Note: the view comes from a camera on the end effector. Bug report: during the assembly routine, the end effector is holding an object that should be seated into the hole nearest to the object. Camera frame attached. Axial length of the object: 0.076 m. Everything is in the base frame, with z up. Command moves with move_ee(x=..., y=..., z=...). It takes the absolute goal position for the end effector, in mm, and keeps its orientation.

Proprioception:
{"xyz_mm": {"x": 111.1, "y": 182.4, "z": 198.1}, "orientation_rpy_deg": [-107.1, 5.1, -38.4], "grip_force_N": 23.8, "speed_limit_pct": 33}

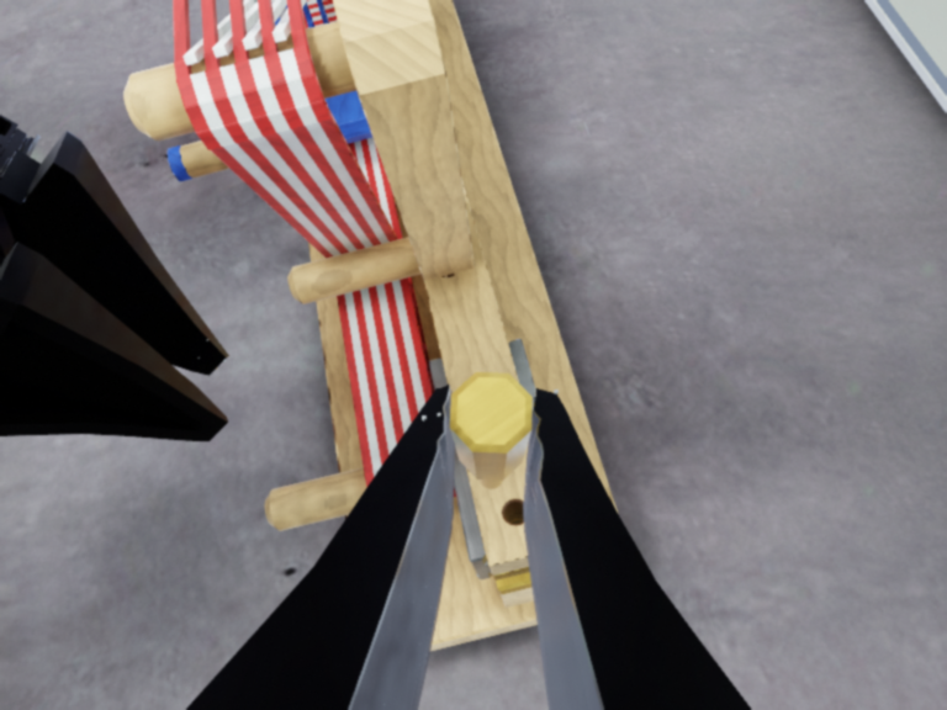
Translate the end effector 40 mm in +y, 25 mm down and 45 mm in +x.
move_ee(x=156.1, y=222.4, z=173.1)
